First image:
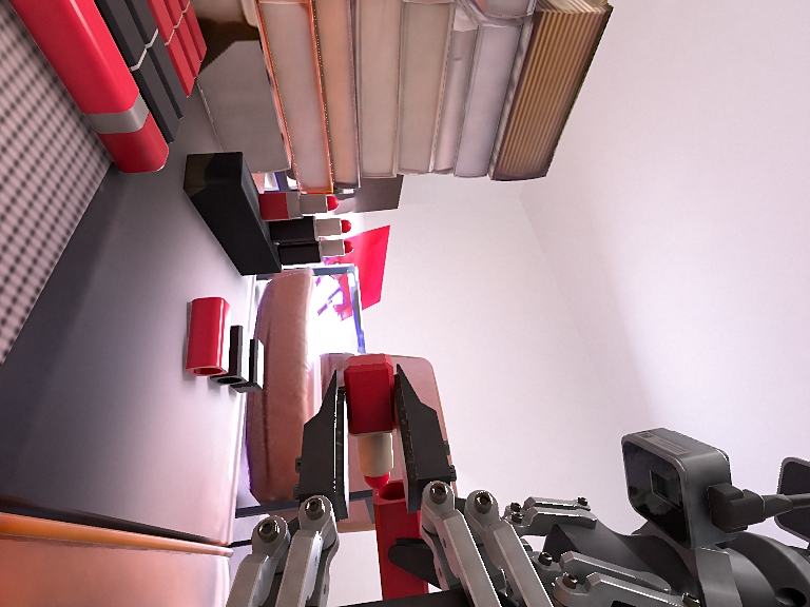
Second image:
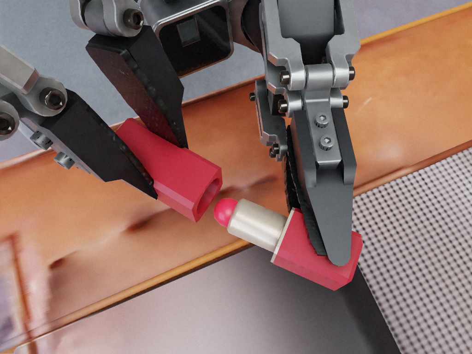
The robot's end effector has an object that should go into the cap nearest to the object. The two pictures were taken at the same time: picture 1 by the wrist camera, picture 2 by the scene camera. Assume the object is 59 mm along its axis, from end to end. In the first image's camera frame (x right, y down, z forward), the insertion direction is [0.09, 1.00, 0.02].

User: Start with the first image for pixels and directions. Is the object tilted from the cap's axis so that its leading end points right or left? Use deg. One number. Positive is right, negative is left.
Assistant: -1
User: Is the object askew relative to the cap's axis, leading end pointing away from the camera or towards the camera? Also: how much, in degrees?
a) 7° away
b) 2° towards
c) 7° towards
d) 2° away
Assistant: a
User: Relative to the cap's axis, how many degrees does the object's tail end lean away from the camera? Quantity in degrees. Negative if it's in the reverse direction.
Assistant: -7
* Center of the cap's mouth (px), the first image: (395, 490)
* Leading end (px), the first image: (377, 485)
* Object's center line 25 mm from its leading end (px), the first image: (373, 433)
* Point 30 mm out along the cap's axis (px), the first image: (389, 425)
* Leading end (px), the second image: (215, 207)
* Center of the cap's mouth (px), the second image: (208, 195)
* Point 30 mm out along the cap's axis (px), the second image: (273, 234)
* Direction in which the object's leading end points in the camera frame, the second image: [-0.91, -0.37, 0.18]
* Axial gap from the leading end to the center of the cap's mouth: 3.3 mm
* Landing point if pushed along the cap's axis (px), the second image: (209, 203)
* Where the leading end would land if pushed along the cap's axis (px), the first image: (378, 492)
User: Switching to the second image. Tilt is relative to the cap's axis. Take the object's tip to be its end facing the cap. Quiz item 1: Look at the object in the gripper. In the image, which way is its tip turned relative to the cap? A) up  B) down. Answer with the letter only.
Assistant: B
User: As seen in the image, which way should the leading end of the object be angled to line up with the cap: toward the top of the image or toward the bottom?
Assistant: top
